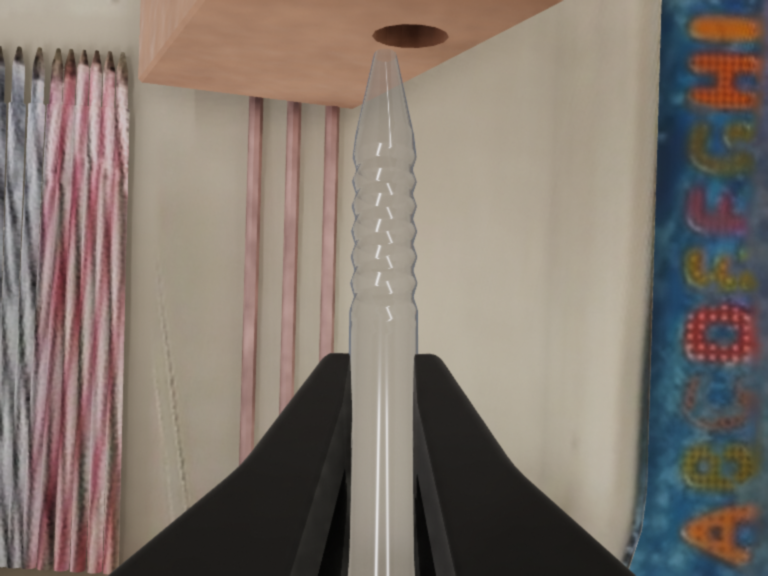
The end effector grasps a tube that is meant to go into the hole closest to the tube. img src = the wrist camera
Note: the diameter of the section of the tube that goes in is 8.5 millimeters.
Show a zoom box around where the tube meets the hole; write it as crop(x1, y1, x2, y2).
crop(260, 0, 550, 290)
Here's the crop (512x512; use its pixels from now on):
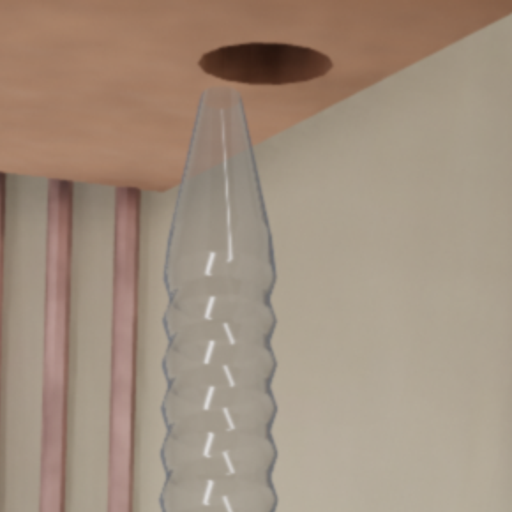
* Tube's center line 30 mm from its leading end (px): [219, 408]
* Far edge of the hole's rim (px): [264, 84]
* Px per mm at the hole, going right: 11.4
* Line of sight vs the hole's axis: 73°
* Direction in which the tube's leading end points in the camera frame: [0.00, -0.94, 0.34]
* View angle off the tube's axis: 55°
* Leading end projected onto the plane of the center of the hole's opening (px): [221, 69]
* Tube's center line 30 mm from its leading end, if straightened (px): [213, 436]

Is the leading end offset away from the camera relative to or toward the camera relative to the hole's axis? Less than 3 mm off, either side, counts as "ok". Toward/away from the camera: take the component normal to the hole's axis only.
ok

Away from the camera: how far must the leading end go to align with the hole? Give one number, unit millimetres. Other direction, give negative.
-1.6

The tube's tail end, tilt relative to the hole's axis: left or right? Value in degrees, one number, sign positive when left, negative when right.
-1

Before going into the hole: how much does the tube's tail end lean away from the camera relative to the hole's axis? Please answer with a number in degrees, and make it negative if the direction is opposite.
-18

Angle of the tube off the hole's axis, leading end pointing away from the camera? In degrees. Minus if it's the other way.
18
